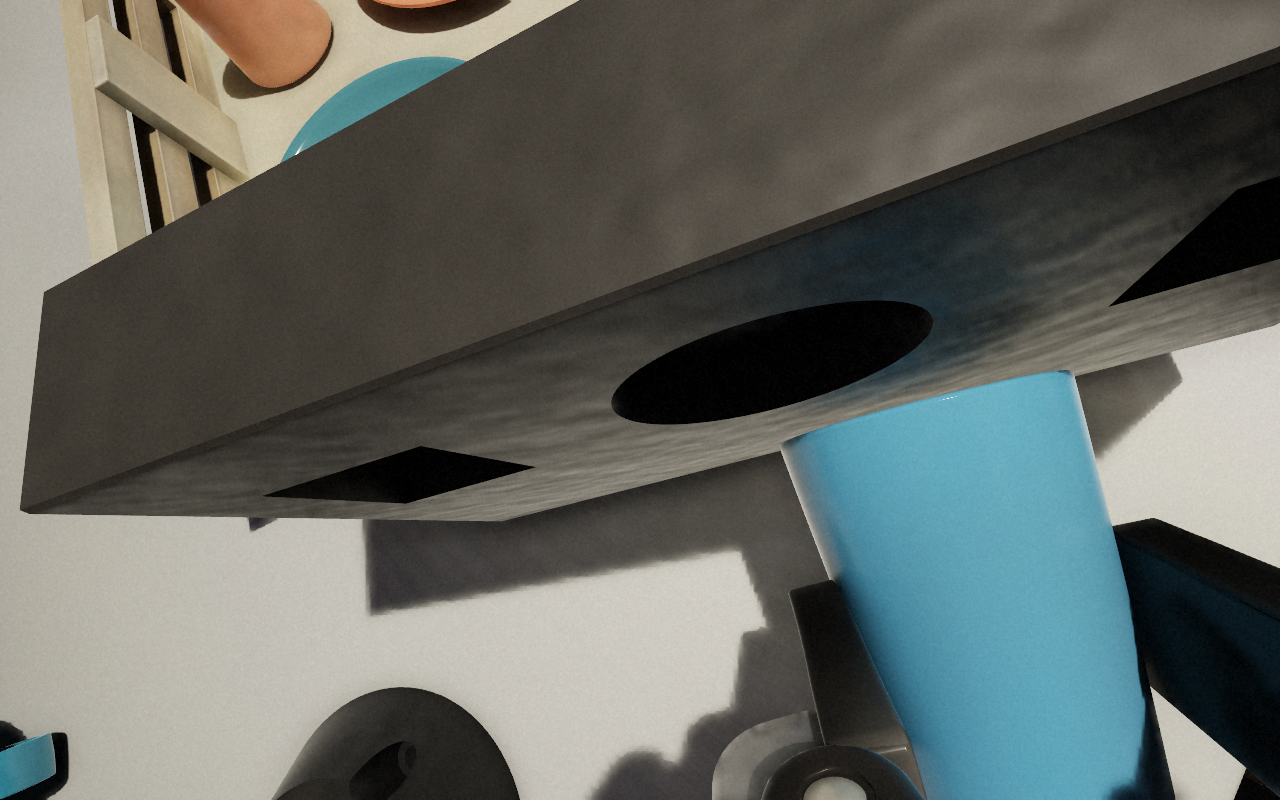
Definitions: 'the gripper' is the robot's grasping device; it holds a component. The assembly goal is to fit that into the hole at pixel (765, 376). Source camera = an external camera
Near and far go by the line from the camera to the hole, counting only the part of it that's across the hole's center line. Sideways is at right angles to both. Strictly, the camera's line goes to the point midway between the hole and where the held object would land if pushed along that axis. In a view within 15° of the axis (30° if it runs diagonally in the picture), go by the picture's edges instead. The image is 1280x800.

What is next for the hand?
Tilt the component's tail end 6 degrees closer to the camera, pivoting on its leading end. Shift the component 17 mm left and 21 mm closer to the camera. Then push it straight in.
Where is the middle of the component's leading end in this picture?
[911, 411]
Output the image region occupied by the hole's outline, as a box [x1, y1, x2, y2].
[612, 300, 931, 424]
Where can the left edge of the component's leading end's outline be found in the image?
[779, 444]
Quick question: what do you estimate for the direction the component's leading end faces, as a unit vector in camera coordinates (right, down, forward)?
[-0.22, -0.96, 0.19]
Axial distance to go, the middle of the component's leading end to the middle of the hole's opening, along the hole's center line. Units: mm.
6 mm
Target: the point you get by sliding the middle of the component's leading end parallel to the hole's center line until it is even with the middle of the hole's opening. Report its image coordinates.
[898, 373]
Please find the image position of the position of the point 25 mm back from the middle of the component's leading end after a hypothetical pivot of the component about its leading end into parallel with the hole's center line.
[969, 580]
